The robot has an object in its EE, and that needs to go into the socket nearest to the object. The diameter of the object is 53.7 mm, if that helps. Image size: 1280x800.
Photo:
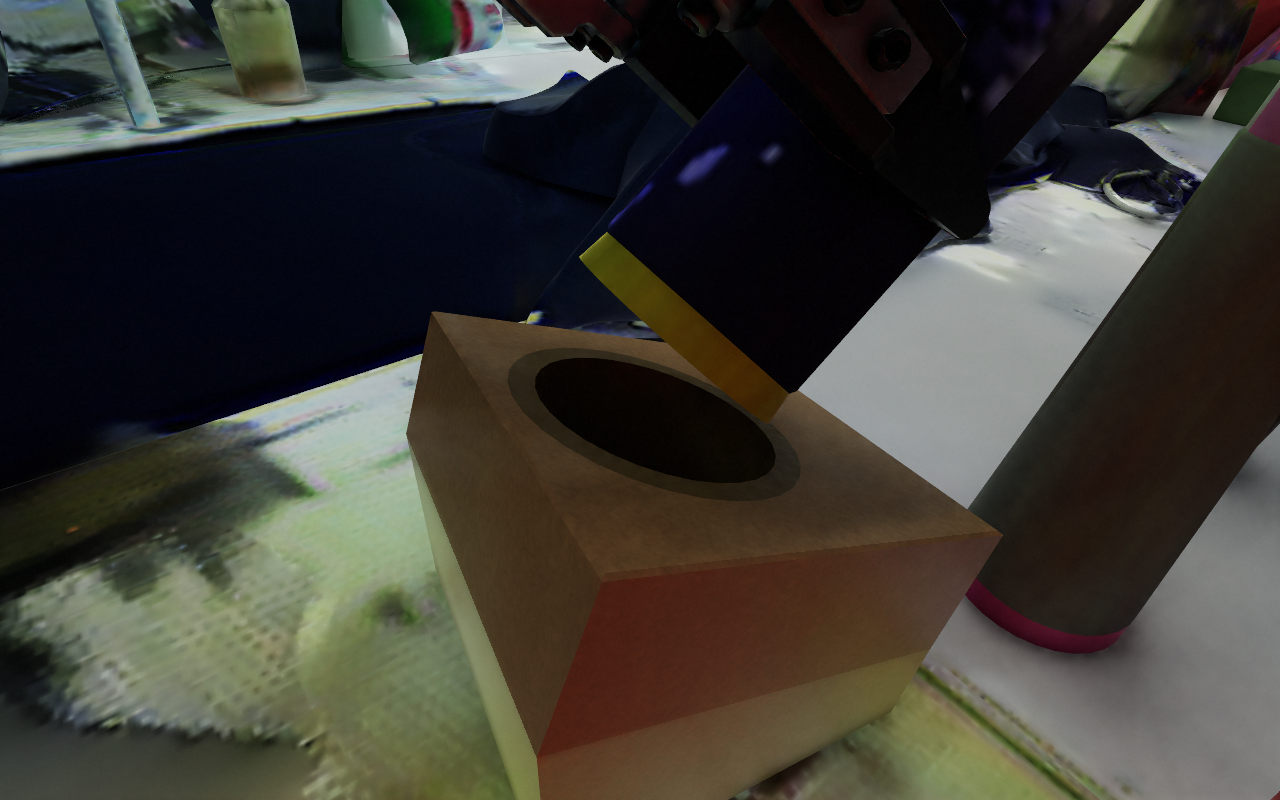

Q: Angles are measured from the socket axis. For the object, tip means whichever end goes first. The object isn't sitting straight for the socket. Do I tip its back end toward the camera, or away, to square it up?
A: Toward
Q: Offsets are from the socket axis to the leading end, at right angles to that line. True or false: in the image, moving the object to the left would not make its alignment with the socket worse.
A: False
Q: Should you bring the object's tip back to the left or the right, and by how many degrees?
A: The right, 22°
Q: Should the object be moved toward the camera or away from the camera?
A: toward the camera
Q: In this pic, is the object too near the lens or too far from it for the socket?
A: Too far
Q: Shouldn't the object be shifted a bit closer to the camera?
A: Yes
